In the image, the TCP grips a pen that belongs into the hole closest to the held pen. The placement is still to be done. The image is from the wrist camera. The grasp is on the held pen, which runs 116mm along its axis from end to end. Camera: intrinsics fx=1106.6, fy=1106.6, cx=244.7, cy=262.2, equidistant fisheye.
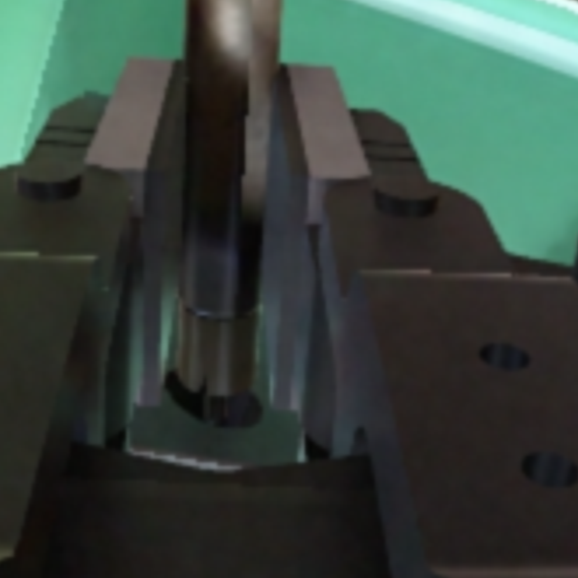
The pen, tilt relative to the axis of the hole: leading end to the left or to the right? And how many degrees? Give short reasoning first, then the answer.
Leading end at (214, 423)
30 mm back along its center line: (225, 204)
If it were straight, that would be at (297, 212)
The difference has a component of 69.5 px to the left
At about 8.99 px/mm, that's 69.5 / 8.99 = 7.7 mm
Its back end leans asin(7.7 / 30) = 15° that way, so its leading end points to the right
So: Right, 15°
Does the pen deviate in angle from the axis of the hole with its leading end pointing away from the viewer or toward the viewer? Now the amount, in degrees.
Away, 5°
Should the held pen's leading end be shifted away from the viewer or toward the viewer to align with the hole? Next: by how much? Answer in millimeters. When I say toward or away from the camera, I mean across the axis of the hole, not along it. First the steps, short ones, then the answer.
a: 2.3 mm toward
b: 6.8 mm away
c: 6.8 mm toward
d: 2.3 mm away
Leading end at (214, 423), hole at (213, 397)
Gap along the axis ≈ 0.8 mm
Pushed straight in, it lands at (212, 427)
Its miss has a component of 28.9 px toward the viewer
Scale that way ≈ 4.23 px/mm
Offset = 28.9 / 4.23 = 6.8 mm
So: b
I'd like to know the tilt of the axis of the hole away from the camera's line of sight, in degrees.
58°
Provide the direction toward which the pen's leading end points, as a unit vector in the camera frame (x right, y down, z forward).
[-0.05, 0.88, 0.47]
